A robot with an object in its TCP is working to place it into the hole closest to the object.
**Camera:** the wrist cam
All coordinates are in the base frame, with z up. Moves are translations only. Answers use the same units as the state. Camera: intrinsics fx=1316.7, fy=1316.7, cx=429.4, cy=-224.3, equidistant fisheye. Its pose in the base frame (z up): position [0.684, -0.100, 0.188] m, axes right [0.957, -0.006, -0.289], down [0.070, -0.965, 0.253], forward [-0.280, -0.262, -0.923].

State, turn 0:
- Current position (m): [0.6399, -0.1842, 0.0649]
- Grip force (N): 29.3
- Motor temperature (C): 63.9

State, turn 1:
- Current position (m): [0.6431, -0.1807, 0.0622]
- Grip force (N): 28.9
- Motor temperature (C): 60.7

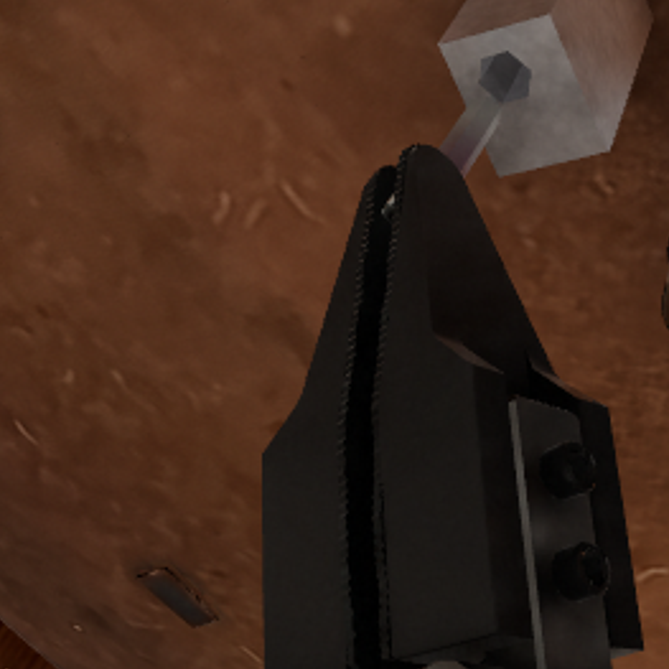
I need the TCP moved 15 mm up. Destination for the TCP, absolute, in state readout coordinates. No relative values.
[0.6431, -0.1807, 0.0772]
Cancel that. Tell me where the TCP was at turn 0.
[0.6399, -0.1842, 0.0649]
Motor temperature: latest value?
60.7 C
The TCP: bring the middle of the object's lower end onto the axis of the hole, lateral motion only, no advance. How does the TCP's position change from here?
[0.0018, 0.0037, 0.0000]
